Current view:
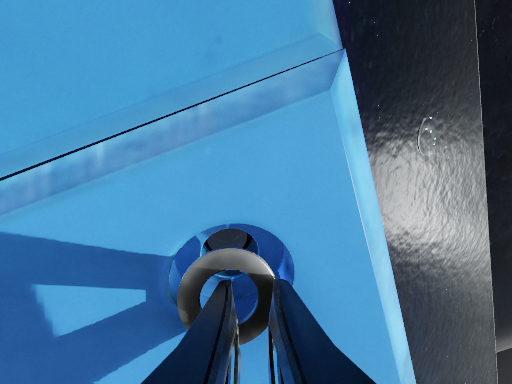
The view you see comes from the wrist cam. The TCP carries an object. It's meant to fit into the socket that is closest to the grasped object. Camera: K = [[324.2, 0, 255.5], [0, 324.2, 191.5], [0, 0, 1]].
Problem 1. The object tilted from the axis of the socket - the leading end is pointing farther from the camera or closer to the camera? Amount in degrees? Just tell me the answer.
17.2° farther

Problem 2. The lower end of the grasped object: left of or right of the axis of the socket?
left

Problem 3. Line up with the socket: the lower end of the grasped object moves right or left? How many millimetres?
1.8 mm right

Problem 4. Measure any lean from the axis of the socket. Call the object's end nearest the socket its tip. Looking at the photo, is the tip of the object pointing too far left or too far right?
It's pointing too far left.

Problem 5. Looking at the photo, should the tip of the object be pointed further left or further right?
It should be pointed further right.
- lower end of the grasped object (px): (228, 295)
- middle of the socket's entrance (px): (233, 279)
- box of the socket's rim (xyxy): [169, 224, 293, 328]
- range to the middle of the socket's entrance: 10.8 cm
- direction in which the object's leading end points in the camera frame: [-0.16, -0.07, 0.99]
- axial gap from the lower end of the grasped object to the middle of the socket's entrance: 7.2 mm
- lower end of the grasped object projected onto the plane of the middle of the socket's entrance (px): (227, 280)
